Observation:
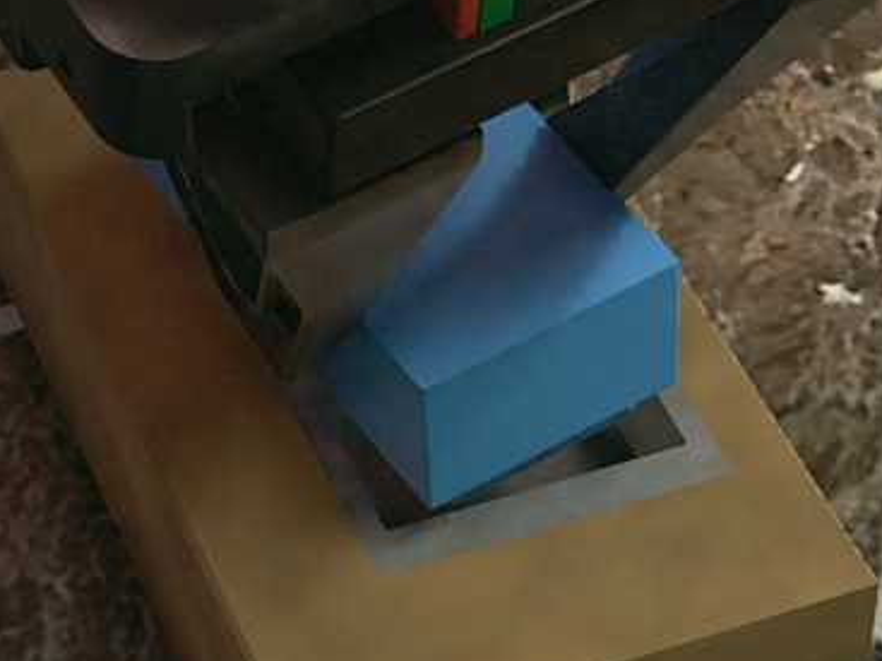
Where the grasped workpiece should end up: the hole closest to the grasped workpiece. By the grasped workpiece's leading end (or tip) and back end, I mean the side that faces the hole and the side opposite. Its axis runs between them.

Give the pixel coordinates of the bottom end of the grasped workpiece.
(397, 295)
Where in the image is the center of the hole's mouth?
(424, 286)
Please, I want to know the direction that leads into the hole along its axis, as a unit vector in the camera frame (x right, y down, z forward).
[-0.05, 0.68, 0.73]
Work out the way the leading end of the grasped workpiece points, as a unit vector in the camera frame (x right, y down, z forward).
[-0.02, 0.63, 0.78]
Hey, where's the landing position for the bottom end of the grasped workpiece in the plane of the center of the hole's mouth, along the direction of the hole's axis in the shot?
(398, 306)
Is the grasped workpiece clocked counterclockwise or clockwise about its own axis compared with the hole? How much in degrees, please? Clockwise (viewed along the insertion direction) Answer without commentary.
11 degrees counterclockwise
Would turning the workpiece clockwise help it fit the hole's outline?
Yes.
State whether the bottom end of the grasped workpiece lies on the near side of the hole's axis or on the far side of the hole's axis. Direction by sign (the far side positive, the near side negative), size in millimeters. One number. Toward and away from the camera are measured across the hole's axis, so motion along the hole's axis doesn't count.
-3.3
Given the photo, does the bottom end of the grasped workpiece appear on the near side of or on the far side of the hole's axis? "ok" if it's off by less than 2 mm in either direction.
near side
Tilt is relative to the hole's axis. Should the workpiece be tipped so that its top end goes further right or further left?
right
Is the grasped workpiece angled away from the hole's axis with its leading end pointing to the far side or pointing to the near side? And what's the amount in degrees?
4 degrees to the far side
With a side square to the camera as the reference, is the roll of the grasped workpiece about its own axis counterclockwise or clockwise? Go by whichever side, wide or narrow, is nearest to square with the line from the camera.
counterclockwise
